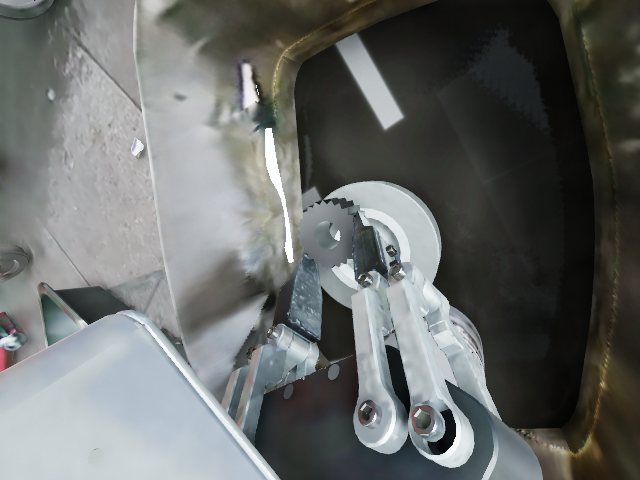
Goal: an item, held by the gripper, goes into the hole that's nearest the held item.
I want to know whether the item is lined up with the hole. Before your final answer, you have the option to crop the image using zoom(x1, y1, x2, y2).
zoom(280, 160, 460, 340)
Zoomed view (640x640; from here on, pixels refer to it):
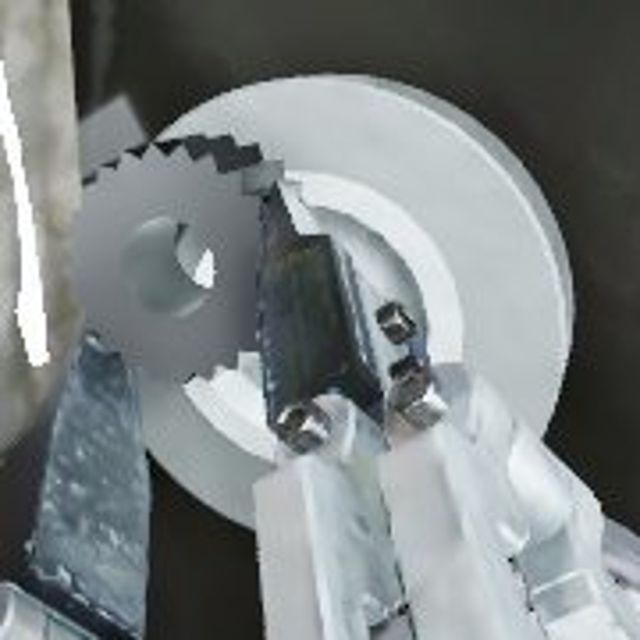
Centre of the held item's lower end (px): [215, 244]
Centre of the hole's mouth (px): [302, 326]
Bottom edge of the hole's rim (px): [297, 441]
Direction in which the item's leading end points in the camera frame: [0.44, -0.21, 0.87]
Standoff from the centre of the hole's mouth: 2.5 mm
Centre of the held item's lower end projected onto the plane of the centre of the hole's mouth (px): [221, 242]
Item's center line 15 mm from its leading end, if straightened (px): [180, 262]
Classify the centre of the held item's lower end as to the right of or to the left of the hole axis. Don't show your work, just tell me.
Left
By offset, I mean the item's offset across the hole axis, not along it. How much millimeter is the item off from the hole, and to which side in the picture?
15.6 mm to the left
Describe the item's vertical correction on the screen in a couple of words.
Move it down
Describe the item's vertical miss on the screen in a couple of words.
Too far up
